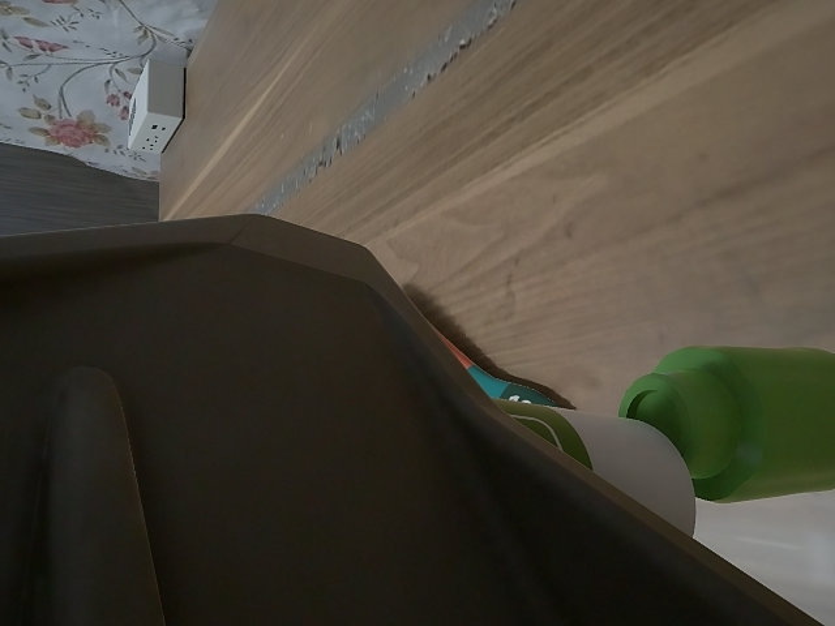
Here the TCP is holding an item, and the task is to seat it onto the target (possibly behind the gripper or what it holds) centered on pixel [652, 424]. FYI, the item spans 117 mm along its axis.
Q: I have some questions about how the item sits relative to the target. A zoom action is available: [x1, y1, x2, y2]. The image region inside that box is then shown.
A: [365, 156, 835, 626]
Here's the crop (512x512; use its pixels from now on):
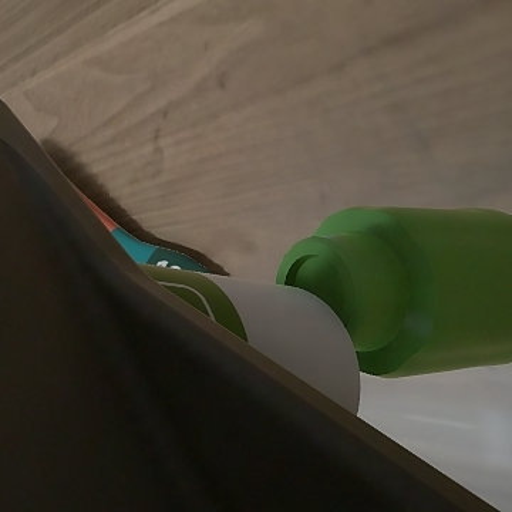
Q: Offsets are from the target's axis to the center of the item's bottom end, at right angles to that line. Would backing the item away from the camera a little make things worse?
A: Yes
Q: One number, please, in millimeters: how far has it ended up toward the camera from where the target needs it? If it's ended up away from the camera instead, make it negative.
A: -3 mm
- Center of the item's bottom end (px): (284, 377)
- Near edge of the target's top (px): (359, 285)
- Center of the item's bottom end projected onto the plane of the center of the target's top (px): (298, 376)
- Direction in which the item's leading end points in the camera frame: [0.82, 0.18, 0.54]
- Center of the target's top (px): (312, 292)
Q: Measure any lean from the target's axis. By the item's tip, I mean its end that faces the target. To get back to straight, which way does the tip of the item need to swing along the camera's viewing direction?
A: Toward the camera
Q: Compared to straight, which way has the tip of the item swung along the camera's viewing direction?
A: Away from the camera
